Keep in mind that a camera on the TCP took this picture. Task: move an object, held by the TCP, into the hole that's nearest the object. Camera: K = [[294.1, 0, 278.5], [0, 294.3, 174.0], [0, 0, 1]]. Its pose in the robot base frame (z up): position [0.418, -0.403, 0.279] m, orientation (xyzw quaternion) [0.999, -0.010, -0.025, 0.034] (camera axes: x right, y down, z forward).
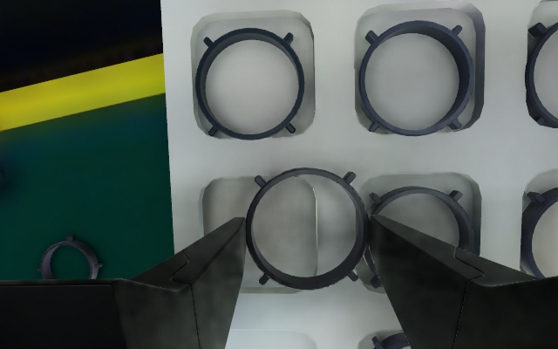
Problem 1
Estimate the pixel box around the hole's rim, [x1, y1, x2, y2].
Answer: [196, 174, 318, 294]

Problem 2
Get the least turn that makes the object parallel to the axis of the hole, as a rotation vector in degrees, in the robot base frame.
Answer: [0, -3, 0]

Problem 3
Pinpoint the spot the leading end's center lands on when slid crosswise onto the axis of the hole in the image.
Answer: [254, 243]

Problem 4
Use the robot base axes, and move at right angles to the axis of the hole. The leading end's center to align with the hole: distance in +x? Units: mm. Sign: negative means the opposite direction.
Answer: -20.5

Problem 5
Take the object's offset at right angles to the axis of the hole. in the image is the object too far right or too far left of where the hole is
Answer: too far right

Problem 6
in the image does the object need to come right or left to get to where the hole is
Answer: left

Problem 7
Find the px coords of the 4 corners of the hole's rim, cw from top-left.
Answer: [196, 176], [317, 174], [318, 294], [201, 293]

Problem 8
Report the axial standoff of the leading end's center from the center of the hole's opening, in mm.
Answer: 11.5

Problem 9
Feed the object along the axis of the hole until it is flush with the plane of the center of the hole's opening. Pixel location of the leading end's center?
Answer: [304, 219]

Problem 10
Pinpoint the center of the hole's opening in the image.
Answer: [257, 235]

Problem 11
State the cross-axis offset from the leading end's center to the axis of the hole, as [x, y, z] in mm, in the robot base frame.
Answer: [-20.5, -7.0, 0.0]

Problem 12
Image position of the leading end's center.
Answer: [305, 225]

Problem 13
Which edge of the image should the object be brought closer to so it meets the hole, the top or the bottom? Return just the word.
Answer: bottom

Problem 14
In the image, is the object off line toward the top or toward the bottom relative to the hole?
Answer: Toward the top

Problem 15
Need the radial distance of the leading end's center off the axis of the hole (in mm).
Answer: 21.7
